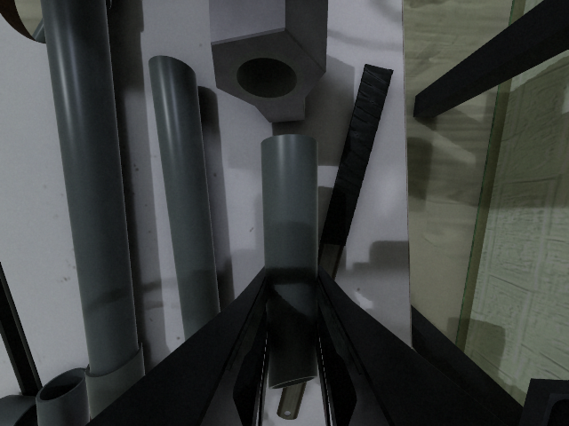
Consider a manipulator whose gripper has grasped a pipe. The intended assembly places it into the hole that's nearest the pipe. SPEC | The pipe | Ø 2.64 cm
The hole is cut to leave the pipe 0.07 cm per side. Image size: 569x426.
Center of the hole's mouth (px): [267, 81]
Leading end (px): [289, 144]
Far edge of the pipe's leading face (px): [287, 151]
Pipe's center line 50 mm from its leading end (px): [290, 248]
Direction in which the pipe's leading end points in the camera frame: [-0.02, -0.99, -0.10]
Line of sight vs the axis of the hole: 59.1°
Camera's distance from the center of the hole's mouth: 10.0 cm
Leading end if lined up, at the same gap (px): [267, 146]
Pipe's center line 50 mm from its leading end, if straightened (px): [288, 247]
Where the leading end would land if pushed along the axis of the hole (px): [289, 76]
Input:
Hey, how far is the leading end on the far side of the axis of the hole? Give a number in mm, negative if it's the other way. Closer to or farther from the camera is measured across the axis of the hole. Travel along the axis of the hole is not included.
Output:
-3.9
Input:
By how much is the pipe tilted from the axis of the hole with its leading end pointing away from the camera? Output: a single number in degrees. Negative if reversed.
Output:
1.5
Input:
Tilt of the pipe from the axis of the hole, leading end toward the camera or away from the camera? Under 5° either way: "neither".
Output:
neither
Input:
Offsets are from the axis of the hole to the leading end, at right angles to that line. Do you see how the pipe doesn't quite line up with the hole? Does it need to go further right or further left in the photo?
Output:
It needs to go further left.
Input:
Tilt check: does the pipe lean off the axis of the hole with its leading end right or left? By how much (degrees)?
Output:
Left, 1.3°
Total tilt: 2.0°
